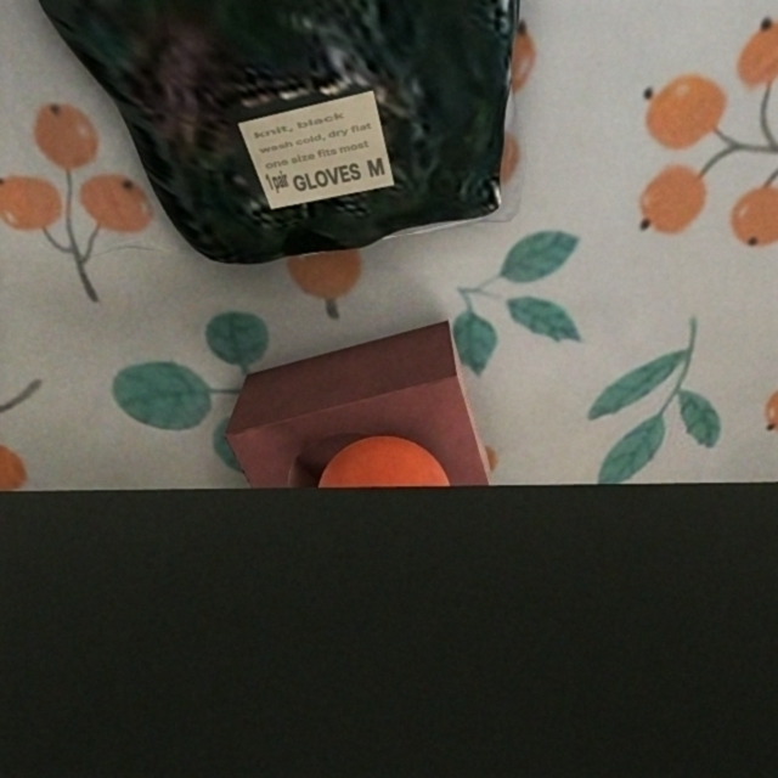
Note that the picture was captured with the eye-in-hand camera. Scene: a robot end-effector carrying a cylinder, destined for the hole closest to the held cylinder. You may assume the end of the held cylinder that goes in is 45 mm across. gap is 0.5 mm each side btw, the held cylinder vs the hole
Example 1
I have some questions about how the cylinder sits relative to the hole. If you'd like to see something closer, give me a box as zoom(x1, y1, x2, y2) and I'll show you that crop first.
zoom(210, 370, 550, 710)
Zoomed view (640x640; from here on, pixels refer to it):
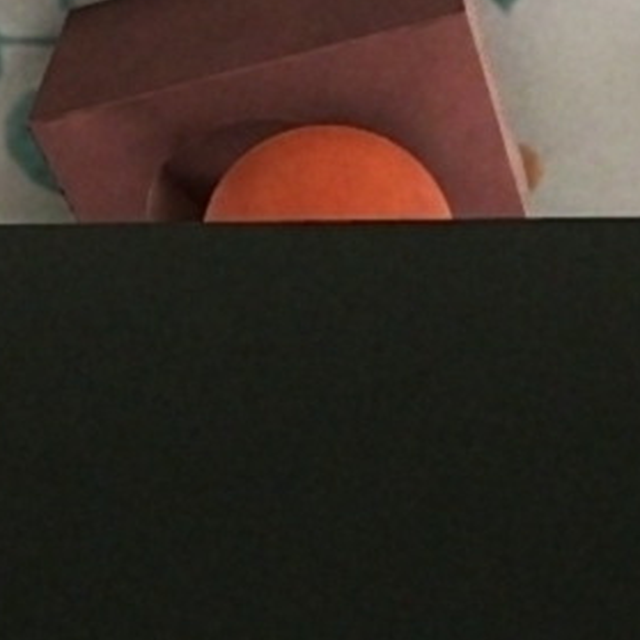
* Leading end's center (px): (329, 248)
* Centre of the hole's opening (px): (271, 223)
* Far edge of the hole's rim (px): (268, 318)
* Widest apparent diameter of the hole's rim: 250 px
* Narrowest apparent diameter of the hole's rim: 197 px
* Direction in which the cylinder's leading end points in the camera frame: [0.00, -0.21, 0.98]
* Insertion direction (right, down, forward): [0.01, -0.51, 0.86]
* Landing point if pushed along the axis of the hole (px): (329, 214)
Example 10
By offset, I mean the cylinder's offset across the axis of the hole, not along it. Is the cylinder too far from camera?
No
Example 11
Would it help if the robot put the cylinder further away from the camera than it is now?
Yes
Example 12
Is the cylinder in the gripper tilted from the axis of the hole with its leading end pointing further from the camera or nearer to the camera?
Further
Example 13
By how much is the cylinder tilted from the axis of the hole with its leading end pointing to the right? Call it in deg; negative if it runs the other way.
1
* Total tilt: 19°
